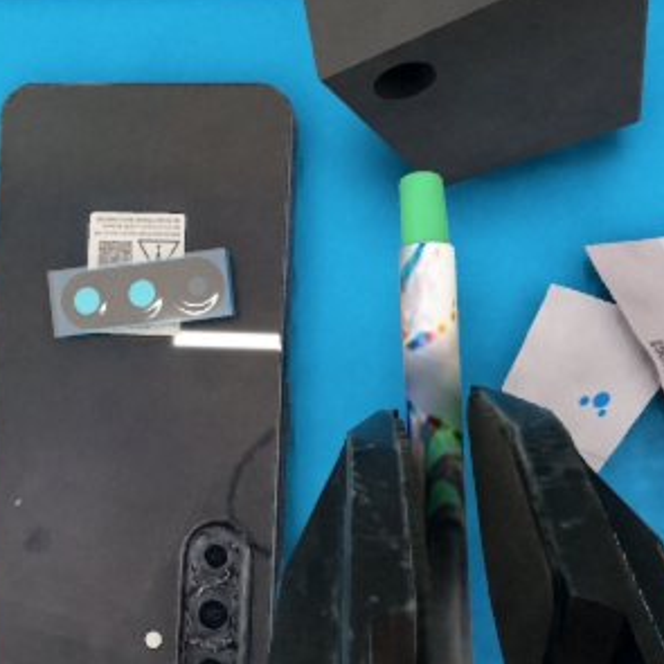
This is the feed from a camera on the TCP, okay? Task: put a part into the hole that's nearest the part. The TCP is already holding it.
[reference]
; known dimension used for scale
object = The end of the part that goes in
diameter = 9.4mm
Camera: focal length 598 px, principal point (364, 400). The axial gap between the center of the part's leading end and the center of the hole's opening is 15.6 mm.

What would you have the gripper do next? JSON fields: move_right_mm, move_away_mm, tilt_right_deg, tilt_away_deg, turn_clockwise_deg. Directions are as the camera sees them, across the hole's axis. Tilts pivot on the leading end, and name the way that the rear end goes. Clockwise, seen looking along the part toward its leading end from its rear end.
{"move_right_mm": 0.3, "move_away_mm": -1.8, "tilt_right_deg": 8, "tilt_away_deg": 1, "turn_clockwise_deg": 0}

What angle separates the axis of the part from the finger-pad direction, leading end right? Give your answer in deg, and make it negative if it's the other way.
-1
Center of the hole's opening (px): (404, 81)
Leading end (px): (420, 178)
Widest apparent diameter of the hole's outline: 65 px
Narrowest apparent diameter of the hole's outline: 34 px
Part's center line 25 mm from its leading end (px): (427, 326)
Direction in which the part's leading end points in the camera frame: [-0.04, -1.00, 0.01]
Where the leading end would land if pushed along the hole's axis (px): (403, 87)
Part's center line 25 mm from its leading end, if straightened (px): (448, 324)
